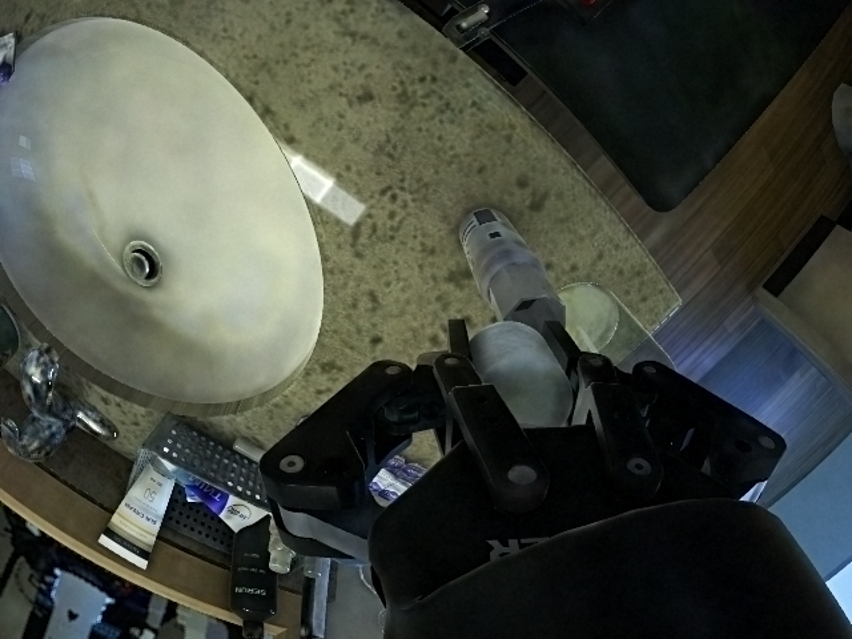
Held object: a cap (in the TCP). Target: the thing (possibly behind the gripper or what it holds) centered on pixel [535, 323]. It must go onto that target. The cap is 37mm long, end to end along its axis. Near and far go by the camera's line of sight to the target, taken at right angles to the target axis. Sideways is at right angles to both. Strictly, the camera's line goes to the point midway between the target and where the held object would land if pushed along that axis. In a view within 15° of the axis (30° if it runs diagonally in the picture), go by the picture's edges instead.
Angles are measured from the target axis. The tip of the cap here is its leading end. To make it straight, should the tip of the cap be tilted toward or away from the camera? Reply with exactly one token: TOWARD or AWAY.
TOWARD
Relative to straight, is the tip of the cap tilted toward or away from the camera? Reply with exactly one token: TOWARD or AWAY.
AWAY
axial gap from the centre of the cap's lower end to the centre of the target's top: 15.7 mm
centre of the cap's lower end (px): [506, 359]
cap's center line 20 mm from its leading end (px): [514, 383]
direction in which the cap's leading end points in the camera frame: [0.03, -0.33, 0.94]
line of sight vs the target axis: 37°
